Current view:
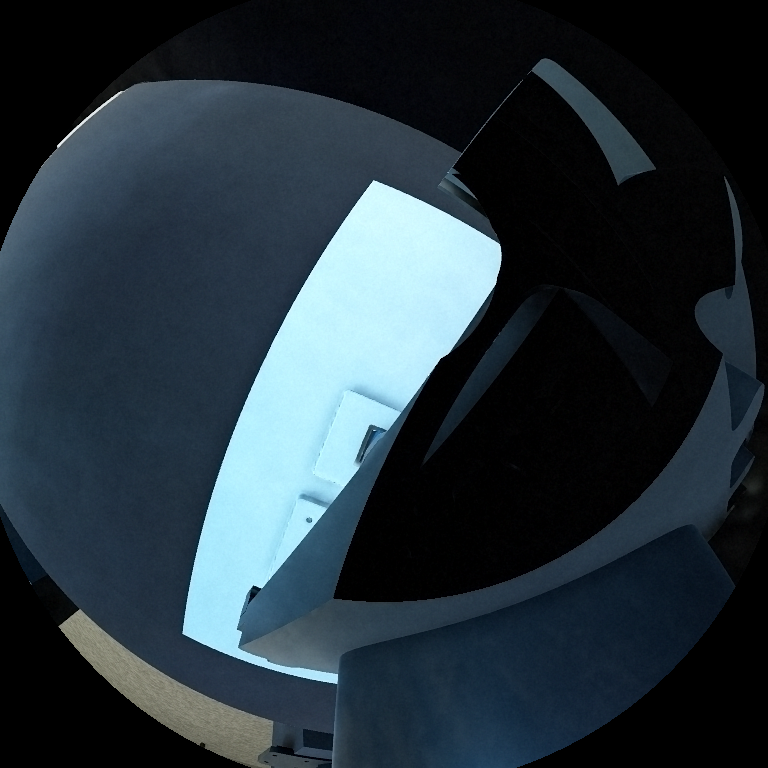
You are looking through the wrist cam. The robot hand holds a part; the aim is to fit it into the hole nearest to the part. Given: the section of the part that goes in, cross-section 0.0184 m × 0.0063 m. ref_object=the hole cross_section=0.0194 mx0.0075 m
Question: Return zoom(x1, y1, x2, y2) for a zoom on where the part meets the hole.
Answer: zoom(320, 390, 420, 490)
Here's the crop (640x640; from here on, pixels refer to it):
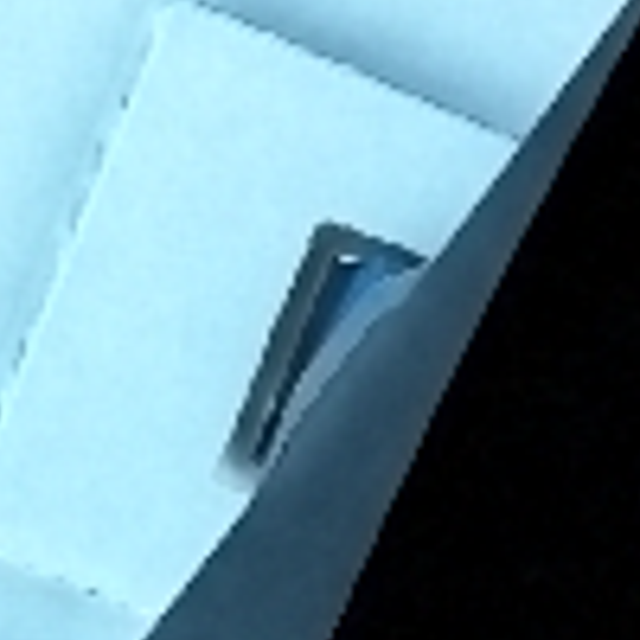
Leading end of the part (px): x=340, y=377
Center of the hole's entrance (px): x=331, y=373
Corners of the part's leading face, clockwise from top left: x=355, y=264, x=419, y=295, x=325, y=488, x=259, y=459
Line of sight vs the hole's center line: 11°
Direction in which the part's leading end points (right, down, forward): [-0.27, 0.05, 0.96]
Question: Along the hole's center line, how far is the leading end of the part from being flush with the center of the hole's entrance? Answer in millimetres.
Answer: Can't tell exactly from nearly end-on: probably 0 to 14 mm. A look from the side would help.
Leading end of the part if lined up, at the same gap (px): x=334, y=375
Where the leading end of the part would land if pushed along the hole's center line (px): x=336, y=375
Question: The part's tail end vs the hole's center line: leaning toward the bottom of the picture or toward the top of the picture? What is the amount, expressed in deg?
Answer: Can't tell exactly from this view: somewhere between 19° up and 16° down. A closer look or another angle would help.
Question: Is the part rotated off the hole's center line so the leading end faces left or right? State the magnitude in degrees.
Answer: Hard to tell from this view: probably between 20° left and 15° right. A closer look or another angle would help.
